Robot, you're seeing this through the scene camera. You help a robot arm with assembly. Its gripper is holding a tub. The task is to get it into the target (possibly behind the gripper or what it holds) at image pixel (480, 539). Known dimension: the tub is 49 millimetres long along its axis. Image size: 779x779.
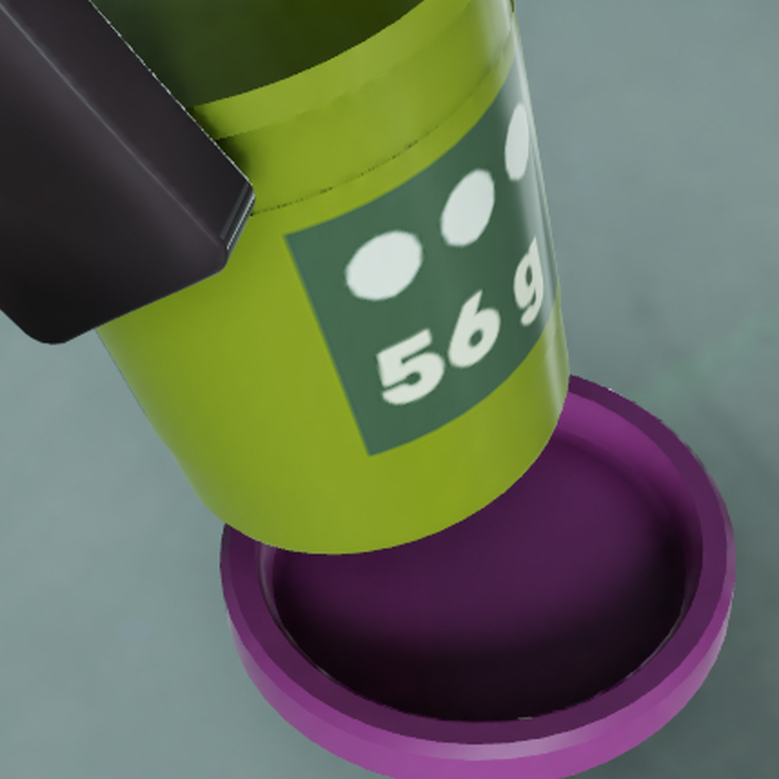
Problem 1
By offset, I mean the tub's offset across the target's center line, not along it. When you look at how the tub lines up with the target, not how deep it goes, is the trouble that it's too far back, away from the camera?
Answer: Yes
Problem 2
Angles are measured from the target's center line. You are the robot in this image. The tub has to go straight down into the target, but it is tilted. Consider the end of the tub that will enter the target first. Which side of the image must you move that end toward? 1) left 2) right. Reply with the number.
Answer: 1
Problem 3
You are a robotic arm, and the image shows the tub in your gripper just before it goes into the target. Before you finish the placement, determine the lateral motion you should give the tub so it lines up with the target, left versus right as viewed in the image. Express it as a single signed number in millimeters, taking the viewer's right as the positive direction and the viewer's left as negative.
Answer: +9.1 mm
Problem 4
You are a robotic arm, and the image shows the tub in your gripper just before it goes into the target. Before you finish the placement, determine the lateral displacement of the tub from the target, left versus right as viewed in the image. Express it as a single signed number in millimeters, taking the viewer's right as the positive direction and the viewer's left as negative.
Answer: -9.1 mm
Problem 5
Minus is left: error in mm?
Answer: -9.1 mm
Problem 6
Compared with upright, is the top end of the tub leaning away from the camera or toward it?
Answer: away
